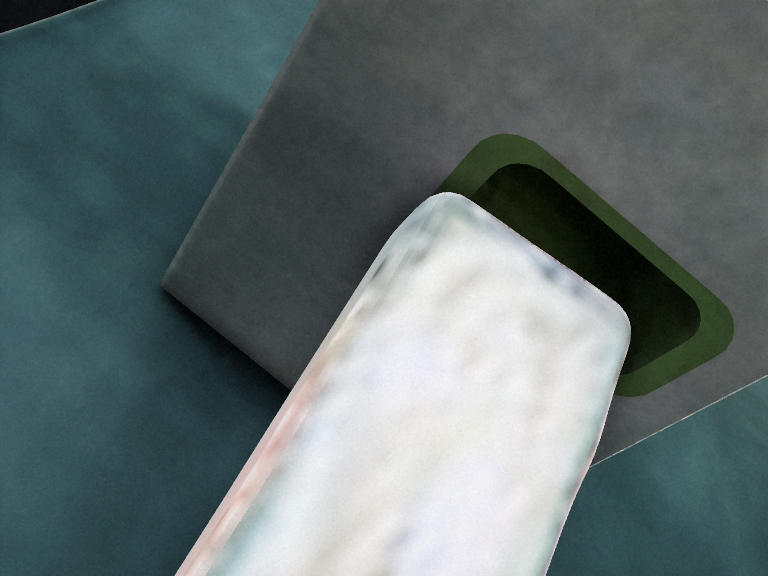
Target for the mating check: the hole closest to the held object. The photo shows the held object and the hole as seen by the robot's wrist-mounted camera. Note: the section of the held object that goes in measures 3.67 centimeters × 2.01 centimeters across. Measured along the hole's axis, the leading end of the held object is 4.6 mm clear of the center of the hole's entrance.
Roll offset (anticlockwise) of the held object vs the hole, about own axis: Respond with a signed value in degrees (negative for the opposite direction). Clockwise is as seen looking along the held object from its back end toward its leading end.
1
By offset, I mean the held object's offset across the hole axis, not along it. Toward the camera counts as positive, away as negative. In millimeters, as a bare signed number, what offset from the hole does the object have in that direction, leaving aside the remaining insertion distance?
1.9
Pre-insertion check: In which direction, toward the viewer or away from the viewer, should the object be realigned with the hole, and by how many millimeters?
Away from the viewer, 1.9 mm
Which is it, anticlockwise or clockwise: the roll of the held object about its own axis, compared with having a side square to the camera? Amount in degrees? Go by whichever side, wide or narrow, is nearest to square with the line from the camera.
clockwise, 17 deg
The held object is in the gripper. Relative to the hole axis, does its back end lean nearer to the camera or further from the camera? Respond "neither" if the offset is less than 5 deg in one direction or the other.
further
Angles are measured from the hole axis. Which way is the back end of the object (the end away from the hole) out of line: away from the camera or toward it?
Away from the camera
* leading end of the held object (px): [519, 265]
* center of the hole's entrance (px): [568, 276]
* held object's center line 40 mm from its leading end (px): [394, 515]
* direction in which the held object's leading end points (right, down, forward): [0.46, -0.77, 0.44]
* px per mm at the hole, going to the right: 6.9
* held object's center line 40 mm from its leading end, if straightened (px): [419, 470]
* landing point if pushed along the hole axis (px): [527, 248]
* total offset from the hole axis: 7.5 mm
